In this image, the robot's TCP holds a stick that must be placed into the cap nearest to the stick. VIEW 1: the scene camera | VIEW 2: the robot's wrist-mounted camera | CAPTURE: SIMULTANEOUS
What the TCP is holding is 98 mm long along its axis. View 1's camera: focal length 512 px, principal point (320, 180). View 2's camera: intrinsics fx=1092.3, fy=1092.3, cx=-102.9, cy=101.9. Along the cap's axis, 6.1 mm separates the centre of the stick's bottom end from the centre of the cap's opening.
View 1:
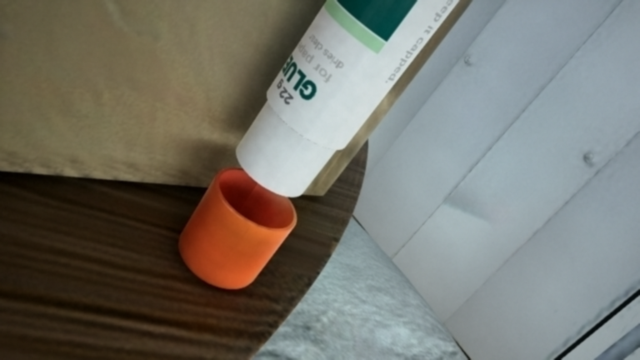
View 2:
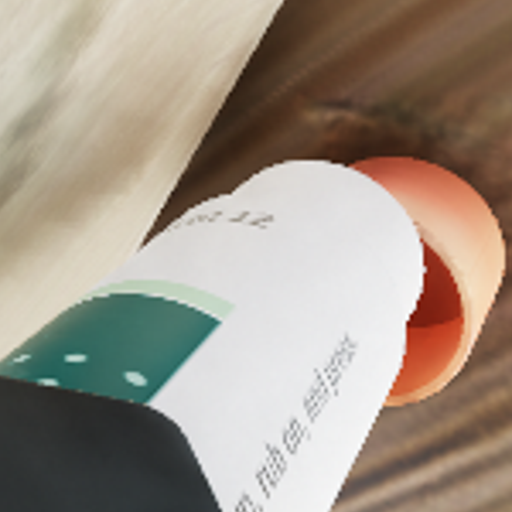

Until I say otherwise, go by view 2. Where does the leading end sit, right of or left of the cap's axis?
left

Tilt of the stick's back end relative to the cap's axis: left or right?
right

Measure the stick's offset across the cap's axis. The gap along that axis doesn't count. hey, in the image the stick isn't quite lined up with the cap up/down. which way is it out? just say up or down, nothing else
up

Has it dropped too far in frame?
No
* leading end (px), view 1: (271, 168)
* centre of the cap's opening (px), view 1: (257, 198)
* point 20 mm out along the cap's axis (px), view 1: (293, 144)
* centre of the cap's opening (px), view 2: (355, 304)
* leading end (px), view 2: (315, 256)
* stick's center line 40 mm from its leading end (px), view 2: (199, 396)
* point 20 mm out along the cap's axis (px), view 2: (307, 368)
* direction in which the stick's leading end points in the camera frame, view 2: [0.57, -0.20, 0.80]
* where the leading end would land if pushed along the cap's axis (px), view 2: (330, 241)
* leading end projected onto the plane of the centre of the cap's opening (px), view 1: (261, 183)

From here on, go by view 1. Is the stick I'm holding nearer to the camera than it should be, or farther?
It's farther than it should be.

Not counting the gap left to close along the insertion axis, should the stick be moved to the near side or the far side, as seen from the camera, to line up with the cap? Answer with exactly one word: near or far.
near

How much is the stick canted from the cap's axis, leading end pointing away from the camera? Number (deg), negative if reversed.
0.3

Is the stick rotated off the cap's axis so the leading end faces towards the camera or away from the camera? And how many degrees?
away, 0.3°
